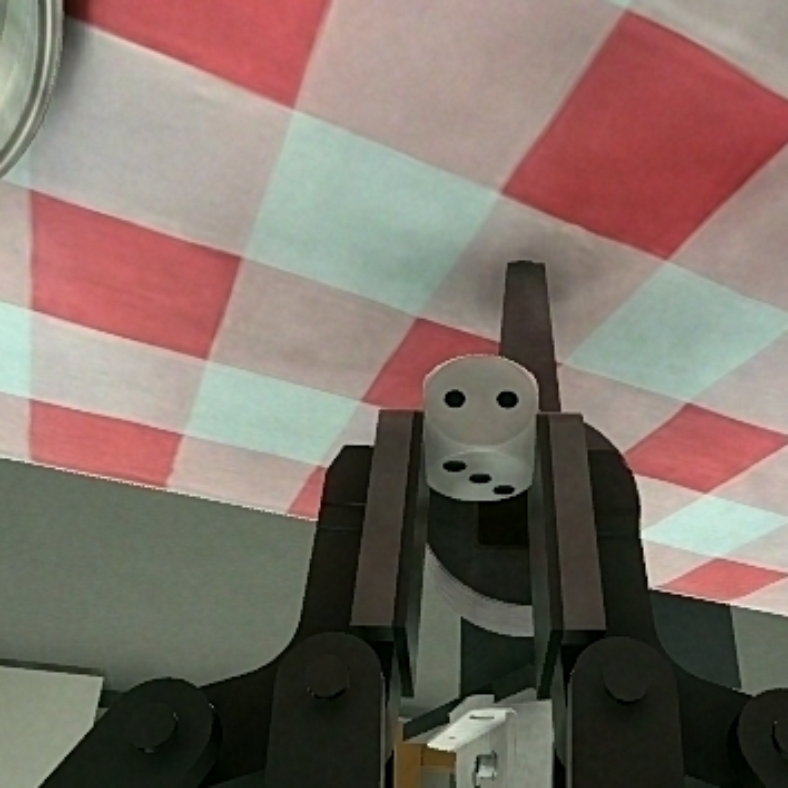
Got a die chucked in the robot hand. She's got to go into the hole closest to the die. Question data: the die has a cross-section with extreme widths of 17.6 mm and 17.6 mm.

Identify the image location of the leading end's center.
(478, 456)

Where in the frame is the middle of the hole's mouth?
(528, 499)

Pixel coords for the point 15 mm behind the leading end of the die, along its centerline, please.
(480, 408)

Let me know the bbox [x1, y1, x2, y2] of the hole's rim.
[477, 454, 581, 547]

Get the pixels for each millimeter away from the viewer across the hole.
5.0

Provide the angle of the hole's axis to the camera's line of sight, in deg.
26.9°

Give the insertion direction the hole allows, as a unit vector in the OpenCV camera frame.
[-0.03, 0.45, 0.89]

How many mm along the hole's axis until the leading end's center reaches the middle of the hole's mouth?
11 mm

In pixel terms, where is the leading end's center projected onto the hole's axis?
(533, 471)

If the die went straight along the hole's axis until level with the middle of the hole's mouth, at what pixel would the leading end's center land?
(477, 485)

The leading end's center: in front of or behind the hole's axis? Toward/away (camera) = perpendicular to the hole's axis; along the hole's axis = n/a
behind

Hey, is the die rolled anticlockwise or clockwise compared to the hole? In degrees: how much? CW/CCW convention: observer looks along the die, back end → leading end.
anticlockwise, 1.1°

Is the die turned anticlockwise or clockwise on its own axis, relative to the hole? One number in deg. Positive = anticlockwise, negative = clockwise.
1.1
